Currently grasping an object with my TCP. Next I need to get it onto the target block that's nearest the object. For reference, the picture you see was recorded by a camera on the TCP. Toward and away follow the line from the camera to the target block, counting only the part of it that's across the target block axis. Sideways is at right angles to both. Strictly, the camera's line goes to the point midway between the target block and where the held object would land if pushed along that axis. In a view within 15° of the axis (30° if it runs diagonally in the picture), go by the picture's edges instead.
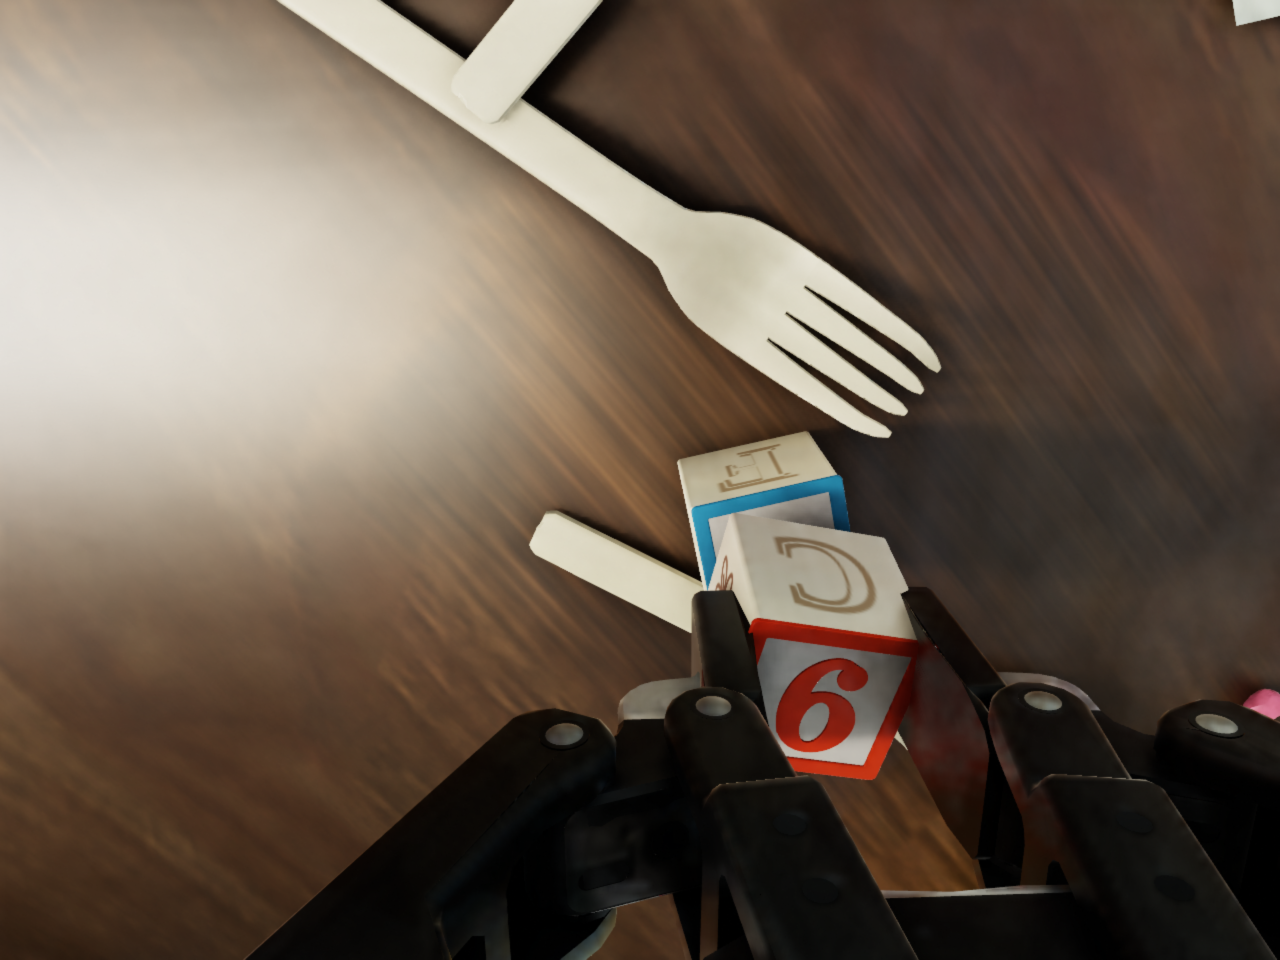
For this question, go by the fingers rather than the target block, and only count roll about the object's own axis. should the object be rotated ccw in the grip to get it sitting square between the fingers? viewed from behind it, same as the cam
yes
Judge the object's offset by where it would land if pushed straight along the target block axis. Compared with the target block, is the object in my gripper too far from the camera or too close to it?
It's too far from the camera.
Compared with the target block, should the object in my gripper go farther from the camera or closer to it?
It should go closer to the camera.
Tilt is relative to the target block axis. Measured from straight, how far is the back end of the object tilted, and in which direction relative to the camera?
11.1°, away from the camera
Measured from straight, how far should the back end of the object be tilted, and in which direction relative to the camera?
11.1°, toward the camera
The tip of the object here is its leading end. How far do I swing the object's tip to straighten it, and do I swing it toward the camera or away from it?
11.1°, away from the camera
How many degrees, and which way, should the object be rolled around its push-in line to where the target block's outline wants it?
24.2° counterclockwise.
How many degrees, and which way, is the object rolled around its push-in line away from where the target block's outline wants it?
24.2° clockwise.
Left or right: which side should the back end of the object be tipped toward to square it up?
Right
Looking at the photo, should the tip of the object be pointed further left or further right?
It should be pointed further left.
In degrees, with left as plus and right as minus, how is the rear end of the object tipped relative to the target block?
+4.6°
